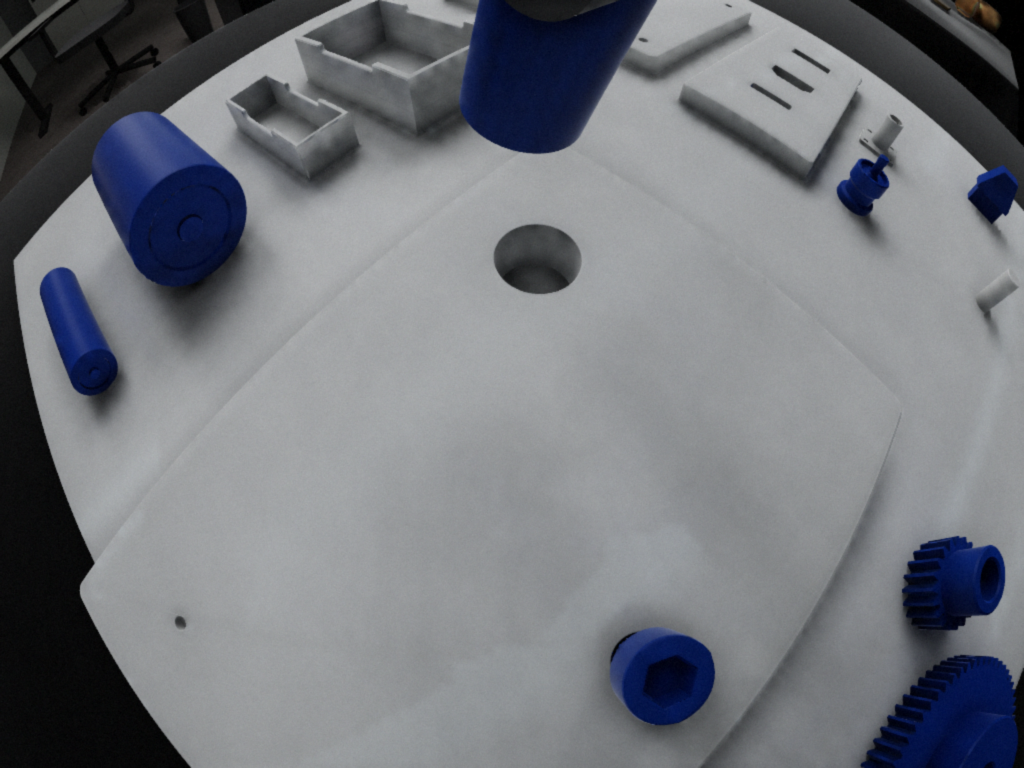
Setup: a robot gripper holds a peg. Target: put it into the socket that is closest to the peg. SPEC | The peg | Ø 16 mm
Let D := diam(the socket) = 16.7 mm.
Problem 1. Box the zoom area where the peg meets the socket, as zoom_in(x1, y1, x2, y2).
zoom_in(280, 0, 790, 510)
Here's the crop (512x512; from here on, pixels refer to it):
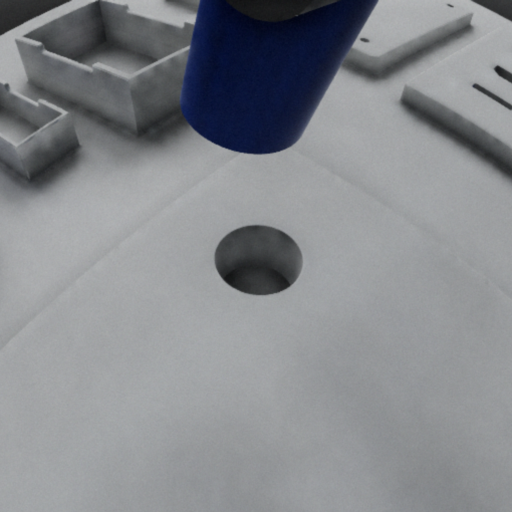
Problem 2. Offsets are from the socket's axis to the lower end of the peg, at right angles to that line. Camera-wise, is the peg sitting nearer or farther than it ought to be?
nearer
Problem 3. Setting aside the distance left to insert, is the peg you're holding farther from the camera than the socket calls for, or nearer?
Nearer
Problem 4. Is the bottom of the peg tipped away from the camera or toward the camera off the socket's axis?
away
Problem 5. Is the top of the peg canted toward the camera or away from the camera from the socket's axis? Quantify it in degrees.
toward, 10°
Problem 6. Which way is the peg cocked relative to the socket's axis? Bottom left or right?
left
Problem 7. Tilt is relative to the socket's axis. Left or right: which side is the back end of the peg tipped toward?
Right
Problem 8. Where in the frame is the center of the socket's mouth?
(259, 257)
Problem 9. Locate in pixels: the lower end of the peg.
(243, 108)
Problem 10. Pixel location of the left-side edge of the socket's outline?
(214, 255)
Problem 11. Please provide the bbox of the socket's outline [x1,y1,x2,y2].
[215, 225, 302, 294]
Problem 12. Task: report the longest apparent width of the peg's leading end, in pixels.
128 px
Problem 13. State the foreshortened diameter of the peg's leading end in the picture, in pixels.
84 px
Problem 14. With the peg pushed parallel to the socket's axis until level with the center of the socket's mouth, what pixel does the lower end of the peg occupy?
(238, 274)
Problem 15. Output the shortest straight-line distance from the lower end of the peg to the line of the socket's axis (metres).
0.006 m
